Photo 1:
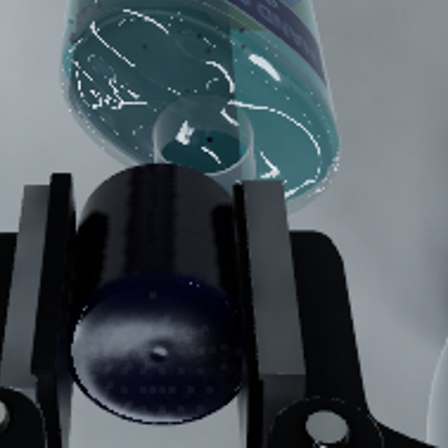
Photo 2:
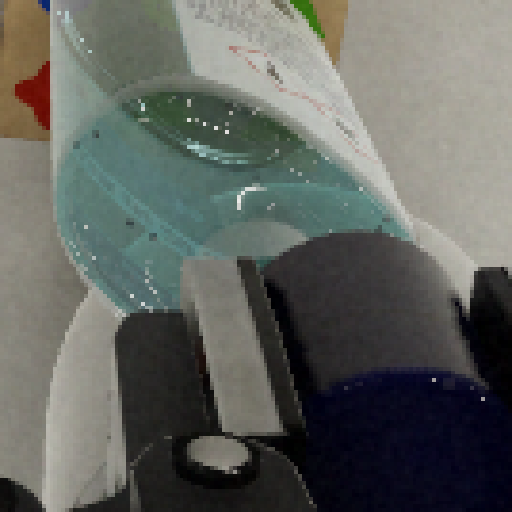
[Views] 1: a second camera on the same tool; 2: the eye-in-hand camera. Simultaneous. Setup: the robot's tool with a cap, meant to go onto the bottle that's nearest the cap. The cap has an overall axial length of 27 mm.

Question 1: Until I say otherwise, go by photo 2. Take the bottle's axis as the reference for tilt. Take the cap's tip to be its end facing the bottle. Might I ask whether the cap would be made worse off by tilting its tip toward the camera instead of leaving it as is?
Yes
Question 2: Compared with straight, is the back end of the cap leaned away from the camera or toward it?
Away from the camera
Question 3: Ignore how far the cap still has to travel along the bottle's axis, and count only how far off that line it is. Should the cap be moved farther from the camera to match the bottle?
Yes
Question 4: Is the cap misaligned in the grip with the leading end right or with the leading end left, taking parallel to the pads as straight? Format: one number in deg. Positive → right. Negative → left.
0
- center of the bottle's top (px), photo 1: (202, 135)
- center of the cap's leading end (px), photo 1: (160, 231)
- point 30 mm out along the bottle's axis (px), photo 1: (208, 264)
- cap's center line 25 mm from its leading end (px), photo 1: (159, 347)
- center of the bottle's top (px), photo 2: (257, 284)
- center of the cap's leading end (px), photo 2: (345, 335)
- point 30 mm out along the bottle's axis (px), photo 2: (293, 419)
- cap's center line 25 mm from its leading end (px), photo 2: (391, 482)
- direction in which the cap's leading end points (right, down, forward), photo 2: [0.02, -0.42, 0.91]
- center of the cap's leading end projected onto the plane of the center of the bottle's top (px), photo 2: (317, 256)
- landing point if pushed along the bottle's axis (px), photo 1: (160, 153)
